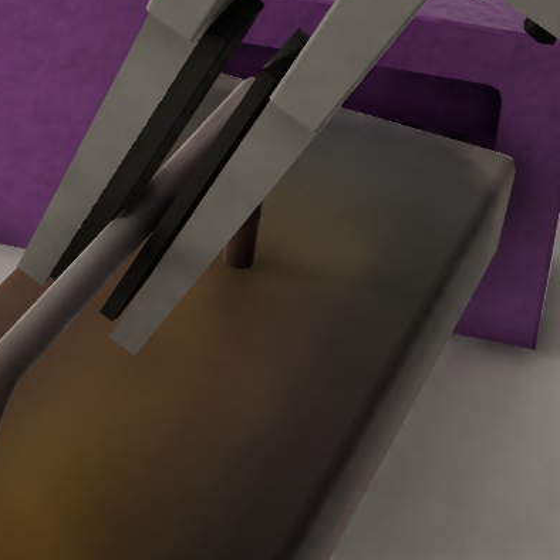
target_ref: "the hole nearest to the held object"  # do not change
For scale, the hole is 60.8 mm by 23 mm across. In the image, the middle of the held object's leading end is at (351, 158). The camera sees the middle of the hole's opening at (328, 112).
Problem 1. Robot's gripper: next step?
Swing the held object's back end 8 degrees right and 6 degrees to the far side, pivoting on its leading end. Roll it 3 degrees counterclockwise, as seen from its back end. Shift the held object 6.8 mm left and 3.4 mm to the near side. Then push it straight in.
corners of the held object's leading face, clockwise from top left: (211, 66), (518, 154), (495, 252), (195, 162)
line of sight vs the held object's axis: 28 degrees
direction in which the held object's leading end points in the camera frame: [0.38, -0.36, 0.85]
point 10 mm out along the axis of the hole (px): (317, 140)
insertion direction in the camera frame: [0.28, -0.50, 0.82]
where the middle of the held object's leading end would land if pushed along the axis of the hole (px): (358, 140)
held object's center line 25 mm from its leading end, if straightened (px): (324, 234)
